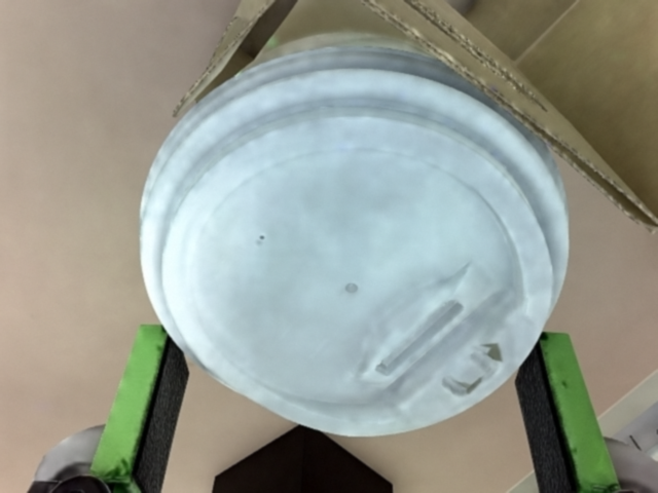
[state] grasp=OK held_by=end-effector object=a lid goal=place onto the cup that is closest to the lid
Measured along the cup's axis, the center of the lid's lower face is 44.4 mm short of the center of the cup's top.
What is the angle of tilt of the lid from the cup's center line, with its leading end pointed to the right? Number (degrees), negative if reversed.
1
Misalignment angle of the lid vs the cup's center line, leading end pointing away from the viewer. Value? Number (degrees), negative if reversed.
0
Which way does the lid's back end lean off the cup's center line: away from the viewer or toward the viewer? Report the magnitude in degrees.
0°
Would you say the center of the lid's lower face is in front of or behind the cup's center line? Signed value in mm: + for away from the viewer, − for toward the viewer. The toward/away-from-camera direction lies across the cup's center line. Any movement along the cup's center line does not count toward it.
-7.7
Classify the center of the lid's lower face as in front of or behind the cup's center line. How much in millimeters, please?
In front, 7.7 mm
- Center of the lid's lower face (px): [350, 258]
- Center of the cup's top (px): [348, 192]
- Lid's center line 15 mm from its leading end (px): [351, 302]
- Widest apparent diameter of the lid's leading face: 427 px
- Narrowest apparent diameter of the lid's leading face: 353 px
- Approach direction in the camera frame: [0.02, -0.56, 0.83]
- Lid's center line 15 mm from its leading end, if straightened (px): [351, 302]
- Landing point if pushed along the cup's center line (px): [348, 168]
